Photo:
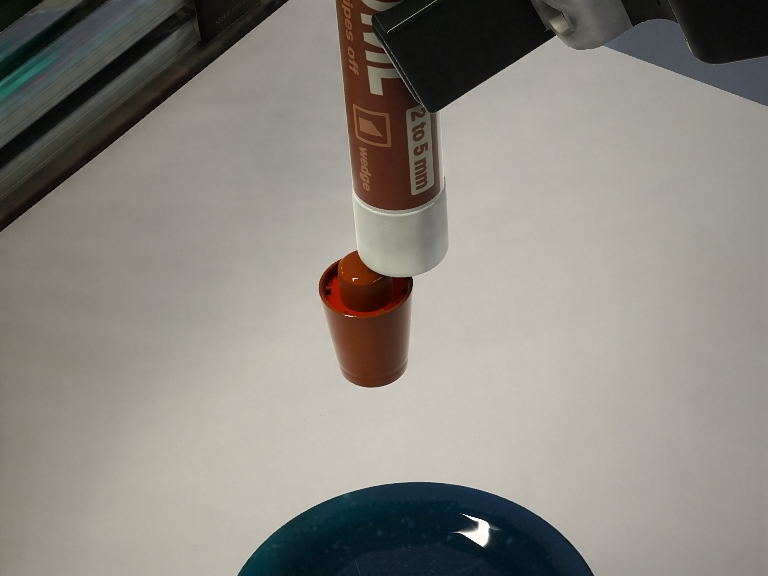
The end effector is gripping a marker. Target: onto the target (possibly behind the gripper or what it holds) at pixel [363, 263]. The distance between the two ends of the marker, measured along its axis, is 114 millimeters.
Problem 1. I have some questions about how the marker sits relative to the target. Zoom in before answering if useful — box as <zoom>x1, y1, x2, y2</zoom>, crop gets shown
<zoom>300, 80, 560, 340</zoom>
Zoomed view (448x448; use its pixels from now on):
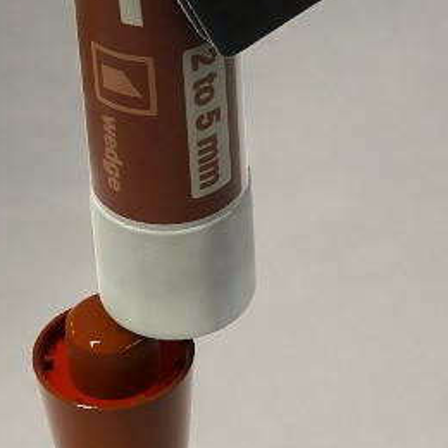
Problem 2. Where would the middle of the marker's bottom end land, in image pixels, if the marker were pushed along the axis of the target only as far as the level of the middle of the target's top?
[178, 295]
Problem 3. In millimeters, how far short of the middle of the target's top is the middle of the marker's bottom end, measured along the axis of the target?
1.4 mm
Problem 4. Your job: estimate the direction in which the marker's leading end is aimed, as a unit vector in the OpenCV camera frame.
[0.06, 0.72, 0.70]
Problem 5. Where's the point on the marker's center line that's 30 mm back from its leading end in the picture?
[162, 84]
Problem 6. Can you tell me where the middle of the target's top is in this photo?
[109, 316]
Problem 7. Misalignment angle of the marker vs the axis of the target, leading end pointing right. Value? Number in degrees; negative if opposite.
-1
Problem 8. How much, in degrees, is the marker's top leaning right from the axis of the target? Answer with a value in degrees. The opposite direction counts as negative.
+1
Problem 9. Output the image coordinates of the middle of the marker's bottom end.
[177, 286]
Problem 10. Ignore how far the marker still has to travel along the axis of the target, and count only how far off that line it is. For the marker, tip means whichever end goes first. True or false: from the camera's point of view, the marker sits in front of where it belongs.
False
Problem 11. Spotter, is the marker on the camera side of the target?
No
